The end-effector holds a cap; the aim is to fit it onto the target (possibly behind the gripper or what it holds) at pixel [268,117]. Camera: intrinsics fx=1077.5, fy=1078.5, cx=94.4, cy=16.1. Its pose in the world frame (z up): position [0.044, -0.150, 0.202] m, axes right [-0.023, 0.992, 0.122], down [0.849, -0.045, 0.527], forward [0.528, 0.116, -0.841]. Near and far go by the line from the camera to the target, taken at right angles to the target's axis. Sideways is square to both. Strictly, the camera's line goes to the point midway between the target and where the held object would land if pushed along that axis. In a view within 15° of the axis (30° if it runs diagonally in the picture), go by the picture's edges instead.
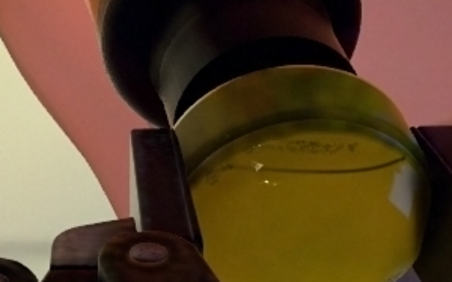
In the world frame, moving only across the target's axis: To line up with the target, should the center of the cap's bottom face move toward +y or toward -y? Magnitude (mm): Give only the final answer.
-y, 0.5 mm
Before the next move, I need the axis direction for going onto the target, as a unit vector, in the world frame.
[0.00, 0.00, -1.00]
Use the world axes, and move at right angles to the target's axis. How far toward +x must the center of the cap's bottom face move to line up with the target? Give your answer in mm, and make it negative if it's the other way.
-2.9
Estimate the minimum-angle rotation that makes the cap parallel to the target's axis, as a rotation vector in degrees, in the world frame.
[-5, -2, 0]
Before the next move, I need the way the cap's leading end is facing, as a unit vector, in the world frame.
[-0.03, 0.08, -1.00]
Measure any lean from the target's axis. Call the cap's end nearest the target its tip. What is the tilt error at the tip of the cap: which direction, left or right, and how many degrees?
Right, 5°
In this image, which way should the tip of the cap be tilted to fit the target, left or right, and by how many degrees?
Left, 5 degrees
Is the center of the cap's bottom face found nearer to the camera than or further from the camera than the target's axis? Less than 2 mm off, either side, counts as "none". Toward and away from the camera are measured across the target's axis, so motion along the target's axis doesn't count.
further
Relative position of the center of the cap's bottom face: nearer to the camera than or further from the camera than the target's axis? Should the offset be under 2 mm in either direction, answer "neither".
further
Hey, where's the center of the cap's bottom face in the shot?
[284, 167]
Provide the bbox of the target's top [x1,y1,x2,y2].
[173, 36, 362, 190]
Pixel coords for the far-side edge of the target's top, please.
[296, 183]
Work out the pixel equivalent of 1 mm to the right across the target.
6.1
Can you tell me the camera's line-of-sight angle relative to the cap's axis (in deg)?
43°
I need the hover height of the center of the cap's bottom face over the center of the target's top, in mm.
9.2 mm
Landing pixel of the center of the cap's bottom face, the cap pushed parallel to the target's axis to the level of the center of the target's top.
[269, 131]
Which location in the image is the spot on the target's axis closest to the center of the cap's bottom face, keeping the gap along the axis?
[283, 152]
